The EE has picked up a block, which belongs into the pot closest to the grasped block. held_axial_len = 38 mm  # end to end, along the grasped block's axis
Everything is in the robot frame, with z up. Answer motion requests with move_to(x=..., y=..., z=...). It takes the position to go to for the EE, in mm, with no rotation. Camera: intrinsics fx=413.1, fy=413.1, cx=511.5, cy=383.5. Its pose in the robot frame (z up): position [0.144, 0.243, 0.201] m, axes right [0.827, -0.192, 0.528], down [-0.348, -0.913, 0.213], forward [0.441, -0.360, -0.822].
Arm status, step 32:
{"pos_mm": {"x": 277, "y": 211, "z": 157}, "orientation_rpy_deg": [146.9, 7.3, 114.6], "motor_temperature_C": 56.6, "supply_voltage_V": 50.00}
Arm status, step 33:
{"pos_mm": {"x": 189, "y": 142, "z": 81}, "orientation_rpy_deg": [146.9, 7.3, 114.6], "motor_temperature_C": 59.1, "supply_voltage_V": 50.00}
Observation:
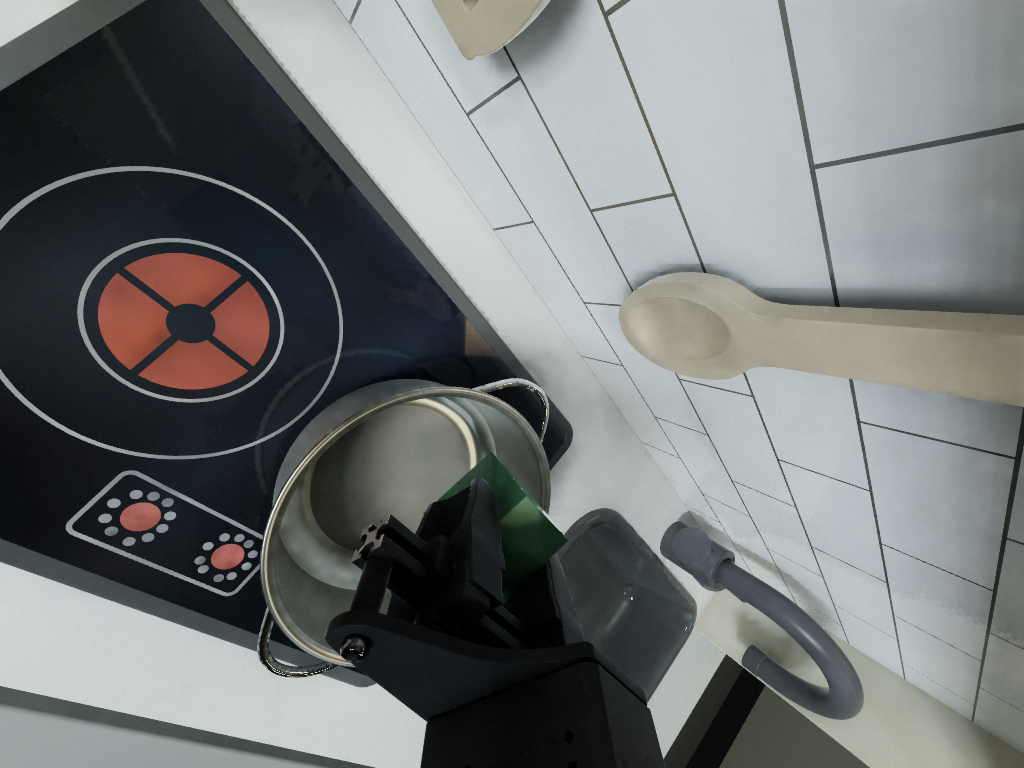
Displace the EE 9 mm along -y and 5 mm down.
move_to(x=189, y=133, z=76)
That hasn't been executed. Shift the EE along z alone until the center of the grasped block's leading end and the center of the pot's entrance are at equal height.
move_to(x=189, y=142, z=75)
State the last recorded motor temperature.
59.1 C
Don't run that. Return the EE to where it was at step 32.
move_to(x=277, y=211, z=157)
